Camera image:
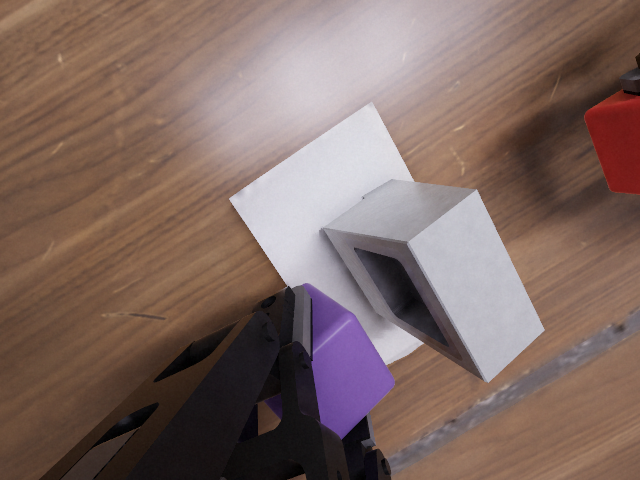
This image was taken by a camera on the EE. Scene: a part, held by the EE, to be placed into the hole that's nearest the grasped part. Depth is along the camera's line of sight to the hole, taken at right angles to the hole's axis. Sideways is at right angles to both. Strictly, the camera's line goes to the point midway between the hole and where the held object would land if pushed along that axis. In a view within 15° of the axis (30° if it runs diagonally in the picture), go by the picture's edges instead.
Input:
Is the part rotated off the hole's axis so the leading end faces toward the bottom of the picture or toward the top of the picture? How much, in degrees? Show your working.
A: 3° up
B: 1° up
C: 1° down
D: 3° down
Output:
Leading end at (350, 327)
30 mm back along its center line: (295, 377)
If it were straight, that would be at (292, 373)
The difference has a component of 4.5 px toward the bottom of the picture
At about 2.56 px/mm, that's 4.5 / 2.56 = 1.8 mm
Its back end leans asin(1.8 / 30) = 3° that way, so its leading end points toward the top of the picture
Answer: A

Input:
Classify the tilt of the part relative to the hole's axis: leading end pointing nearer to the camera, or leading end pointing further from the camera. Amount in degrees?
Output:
3° further

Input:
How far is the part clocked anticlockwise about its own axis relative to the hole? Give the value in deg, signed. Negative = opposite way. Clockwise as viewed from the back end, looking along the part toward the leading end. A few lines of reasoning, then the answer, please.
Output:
Across its leading end, its midline runs from (327, 293) to (369, 358)
Matched to the hole, that would run from (324, 291) to (373, 362)
So it's rolled about 10° clockwise
Answer: -10

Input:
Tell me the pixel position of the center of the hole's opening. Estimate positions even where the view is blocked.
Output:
(396, 292)

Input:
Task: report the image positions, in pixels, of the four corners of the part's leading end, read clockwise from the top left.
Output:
(307, 279), (355, 312), (399, 383), (346, 338)

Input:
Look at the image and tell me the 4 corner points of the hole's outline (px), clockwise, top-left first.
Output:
(352, 246), (399, 259), (451, 349), (394, 315)

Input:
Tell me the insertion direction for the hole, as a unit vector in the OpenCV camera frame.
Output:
[0.80, -0.57, 0.20]

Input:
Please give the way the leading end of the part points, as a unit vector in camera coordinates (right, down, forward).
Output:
[0.76, -0.59, 0.27]

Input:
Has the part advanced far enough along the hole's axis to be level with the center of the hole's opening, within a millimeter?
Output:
No

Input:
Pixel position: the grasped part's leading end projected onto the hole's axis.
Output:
(350, 329)

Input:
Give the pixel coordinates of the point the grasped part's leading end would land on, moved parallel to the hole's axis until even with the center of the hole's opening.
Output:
(395, 291)

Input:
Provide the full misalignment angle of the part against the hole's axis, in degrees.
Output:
5
